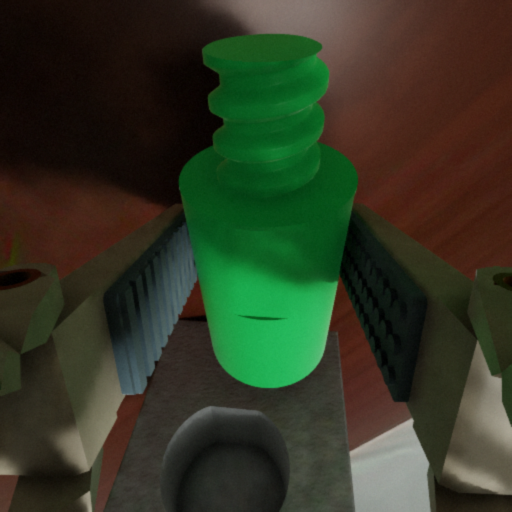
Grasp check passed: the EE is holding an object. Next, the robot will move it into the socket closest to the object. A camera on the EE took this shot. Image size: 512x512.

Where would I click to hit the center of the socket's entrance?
(225, 465)
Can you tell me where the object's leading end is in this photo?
(268, 333)
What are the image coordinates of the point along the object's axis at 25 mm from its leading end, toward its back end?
(268, 289)
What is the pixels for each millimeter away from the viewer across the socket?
3.0
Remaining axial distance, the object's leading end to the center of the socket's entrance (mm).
34.8 mm
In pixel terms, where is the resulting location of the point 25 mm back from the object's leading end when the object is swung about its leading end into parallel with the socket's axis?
(269, 286)
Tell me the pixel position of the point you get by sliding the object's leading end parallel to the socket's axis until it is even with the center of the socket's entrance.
(267, 382)
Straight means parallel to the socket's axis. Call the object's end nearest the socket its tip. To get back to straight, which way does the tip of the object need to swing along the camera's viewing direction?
Toward the camera
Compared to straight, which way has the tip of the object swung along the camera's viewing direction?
Away from the camera
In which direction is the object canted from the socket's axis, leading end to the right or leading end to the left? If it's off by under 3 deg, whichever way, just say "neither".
neither
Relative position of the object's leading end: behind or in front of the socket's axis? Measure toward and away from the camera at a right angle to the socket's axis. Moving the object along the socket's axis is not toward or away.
behind
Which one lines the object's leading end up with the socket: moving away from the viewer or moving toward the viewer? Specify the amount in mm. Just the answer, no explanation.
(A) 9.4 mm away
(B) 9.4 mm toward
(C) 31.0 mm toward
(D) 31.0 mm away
C
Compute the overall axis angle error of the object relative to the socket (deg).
3
